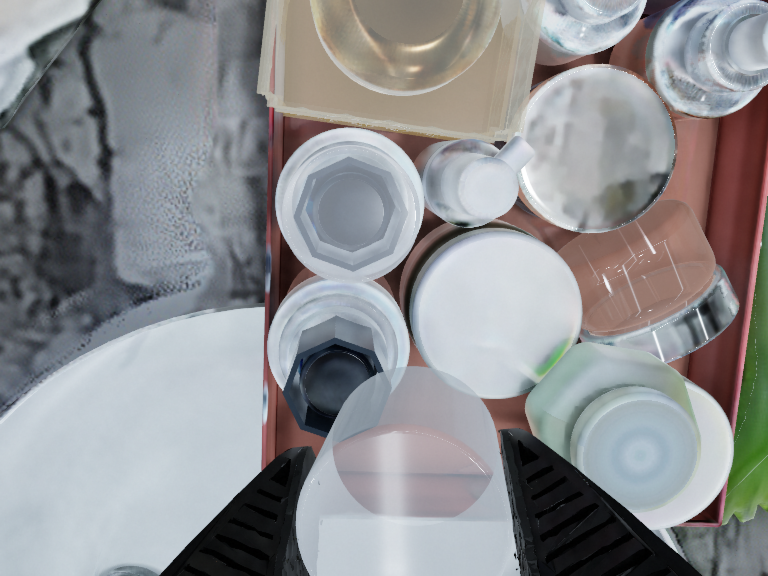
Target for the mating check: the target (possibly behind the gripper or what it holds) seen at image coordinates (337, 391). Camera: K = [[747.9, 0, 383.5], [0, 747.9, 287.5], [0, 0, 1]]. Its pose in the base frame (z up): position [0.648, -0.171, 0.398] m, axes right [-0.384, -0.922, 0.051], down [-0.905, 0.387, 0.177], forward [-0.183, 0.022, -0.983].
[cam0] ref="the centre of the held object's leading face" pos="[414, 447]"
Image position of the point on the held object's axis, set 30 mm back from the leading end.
[404, 516]

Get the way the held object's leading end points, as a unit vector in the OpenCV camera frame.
[0.09, -0.13, 0.99]

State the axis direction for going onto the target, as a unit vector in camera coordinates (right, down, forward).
[-0.05, -0.18, 0.98]

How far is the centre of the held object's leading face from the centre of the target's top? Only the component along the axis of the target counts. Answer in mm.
37.4 mm

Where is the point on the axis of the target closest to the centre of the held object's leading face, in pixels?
[335, 453]

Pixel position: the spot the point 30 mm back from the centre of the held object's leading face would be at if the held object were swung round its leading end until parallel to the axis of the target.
[432, 524]

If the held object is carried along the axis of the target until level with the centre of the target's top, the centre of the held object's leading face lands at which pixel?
[399, 386]

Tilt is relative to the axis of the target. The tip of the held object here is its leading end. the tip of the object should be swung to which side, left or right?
left

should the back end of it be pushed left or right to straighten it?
right

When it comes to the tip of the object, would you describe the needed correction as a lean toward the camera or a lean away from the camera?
Toward

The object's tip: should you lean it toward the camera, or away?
toward

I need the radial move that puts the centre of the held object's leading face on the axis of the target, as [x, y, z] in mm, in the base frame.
[4.9, 14.1, 0.0]

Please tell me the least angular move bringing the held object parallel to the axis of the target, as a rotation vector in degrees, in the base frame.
[6, -5, 0]

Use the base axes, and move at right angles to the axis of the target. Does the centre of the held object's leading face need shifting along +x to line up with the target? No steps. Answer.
yes

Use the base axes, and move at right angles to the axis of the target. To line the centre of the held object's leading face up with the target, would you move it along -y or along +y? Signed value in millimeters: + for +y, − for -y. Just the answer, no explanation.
+14.1

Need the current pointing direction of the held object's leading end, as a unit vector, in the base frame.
[-0.09, -0.11, -0.99]
